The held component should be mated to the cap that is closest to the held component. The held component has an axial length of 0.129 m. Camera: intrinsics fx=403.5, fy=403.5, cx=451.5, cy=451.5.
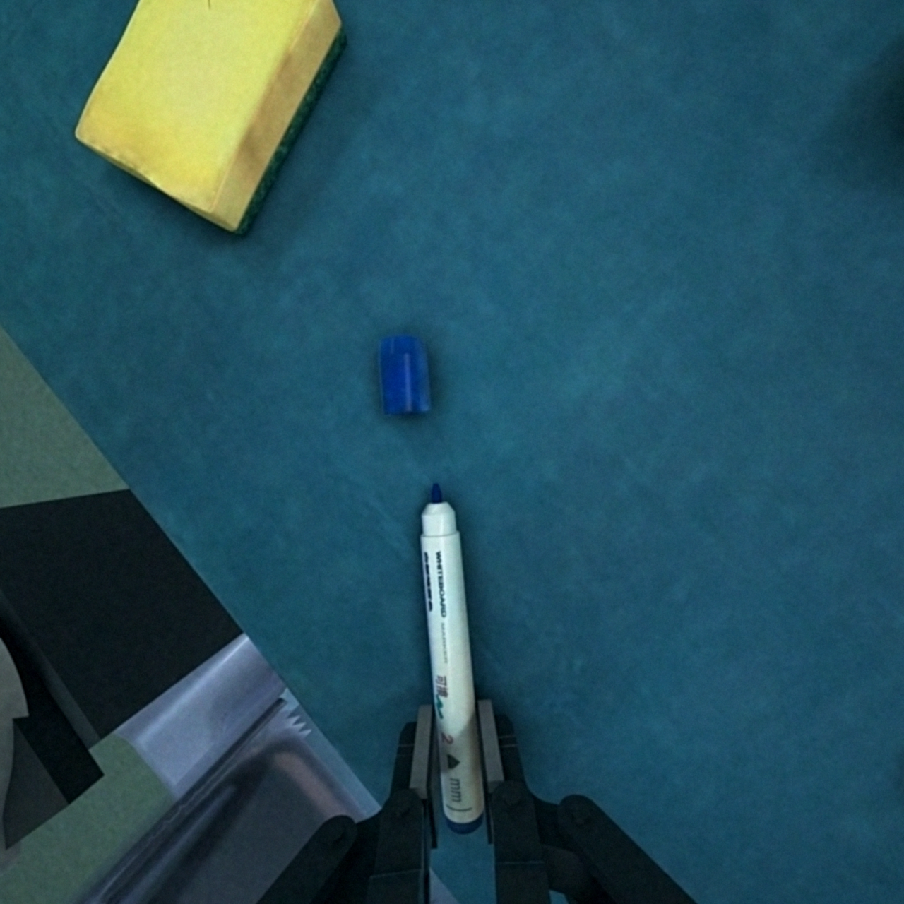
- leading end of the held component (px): [435, 483]
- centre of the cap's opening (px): [407, 413]
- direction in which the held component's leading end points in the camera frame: [-0.09, -0.99, 0.06]
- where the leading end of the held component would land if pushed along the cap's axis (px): [429, 412]
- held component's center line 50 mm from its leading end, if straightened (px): [444, 604]
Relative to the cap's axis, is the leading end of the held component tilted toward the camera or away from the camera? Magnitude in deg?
away, 6°
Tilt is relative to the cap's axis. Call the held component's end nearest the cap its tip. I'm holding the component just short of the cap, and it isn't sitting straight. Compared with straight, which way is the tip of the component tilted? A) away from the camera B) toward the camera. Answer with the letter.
A
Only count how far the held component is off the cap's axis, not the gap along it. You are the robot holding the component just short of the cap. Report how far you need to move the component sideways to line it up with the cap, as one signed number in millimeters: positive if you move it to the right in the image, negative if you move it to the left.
-9 mm
